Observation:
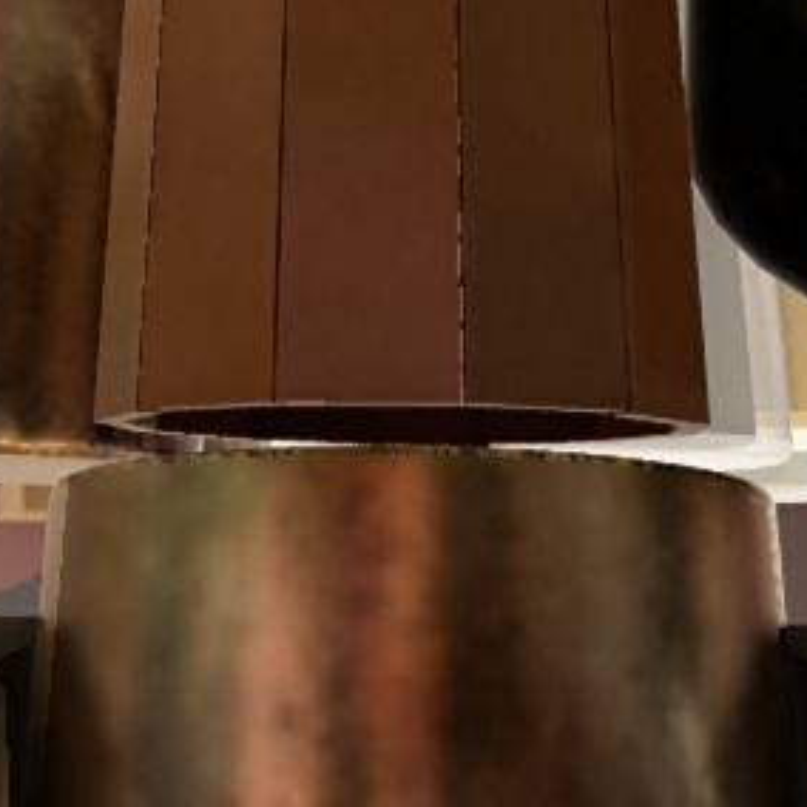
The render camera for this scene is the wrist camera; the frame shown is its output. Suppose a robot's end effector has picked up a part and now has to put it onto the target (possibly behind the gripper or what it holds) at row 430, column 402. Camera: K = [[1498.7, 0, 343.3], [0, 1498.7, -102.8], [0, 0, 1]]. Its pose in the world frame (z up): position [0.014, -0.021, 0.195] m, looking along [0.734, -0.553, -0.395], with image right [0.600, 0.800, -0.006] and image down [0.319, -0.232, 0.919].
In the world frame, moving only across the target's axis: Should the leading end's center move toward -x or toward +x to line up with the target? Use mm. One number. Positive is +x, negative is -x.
-1.6

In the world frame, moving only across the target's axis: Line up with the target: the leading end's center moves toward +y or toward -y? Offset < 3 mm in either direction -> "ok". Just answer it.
ok

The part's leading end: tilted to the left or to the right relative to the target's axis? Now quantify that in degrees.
0°

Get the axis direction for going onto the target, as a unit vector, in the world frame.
[0.00, 0.00, -1.00]

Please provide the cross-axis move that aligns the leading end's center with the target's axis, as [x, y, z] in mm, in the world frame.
[-1.6, 0.7, 0.0]

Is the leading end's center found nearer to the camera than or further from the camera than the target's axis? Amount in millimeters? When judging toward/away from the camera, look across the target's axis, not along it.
Unclear from this view: probably between 6.0 mm nearer and 4.0 mm further. A closer look or another angle would help.

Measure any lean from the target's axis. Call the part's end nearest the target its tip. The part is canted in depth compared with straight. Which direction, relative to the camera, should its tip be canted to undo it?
Toward the camera

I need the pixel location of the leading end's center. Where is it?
[408, 499]

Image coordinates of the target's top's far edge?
[403, 448]

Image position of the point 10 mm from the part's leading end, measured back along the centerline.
[409, 699]

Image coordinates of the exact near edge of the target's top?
[401, 405]

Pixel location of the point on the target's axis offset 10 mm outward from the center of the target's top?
[404, 627]

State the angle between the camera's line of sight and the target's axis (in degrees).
86

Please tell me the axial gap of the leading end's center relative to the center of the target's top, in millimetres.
3.5

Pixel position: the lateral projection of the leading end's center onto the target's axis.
[403, 498]

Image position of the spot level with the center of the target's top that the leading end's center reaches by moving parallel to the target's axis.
[408, 432]

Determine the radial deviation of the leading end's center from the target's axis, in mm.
1.8
